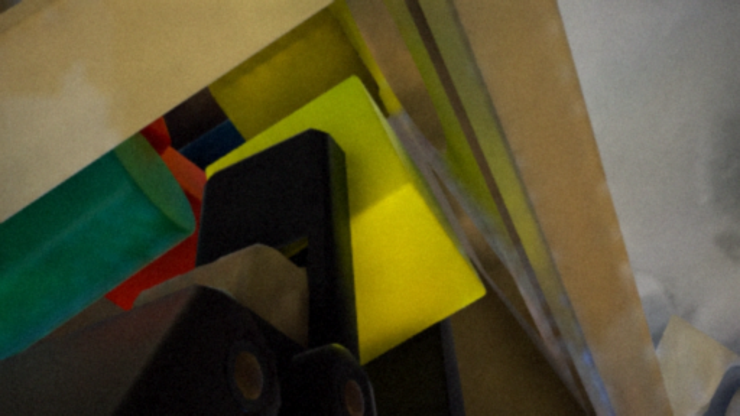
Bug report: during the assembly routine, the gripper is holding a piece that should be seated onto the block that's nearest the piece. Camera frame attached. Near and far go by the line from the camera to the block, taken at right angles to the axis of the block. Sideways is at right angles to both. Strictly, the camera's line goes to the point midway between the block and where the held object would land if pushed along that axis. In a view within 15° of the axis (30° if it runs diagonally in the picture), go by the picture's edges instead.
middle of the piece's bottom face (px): (322, 175)
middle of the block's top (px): (307, 107)
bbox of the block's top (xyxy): [210, 15, 392, 189]
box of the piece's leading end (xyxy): [202, 71, 428, 262]
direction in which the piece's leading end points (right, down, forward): [-0.27, -0.64, 0.72]
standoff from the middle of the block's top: 28.9 mm
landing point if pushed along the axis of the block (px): (276, 97)
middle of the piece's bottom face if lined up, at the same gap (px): (357, 184)

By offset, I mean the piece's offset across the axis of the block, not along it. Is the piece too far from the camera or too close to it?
Too close to the camera, by 6.1 mm.

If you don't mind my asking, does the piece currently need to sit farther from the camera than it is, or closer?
farther

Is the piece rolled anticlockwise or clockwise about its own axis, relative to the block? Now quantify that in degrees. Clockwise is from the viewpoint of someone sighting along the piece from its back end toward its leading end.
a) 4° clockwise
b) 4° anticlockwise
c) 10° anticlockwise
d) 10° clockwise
b

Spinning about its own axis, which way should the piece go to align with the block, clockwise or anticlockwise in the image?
It should go clockwise.

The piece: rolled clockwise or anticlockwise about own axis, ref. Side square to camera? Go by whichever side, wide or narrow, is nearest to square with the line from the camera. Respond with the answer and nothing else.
anticlockwise

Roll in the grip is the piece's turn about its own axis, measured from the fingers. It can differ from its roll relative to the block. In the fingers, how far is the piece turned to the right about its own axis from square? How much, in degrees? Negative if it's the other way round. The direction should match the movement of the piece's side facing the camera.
1
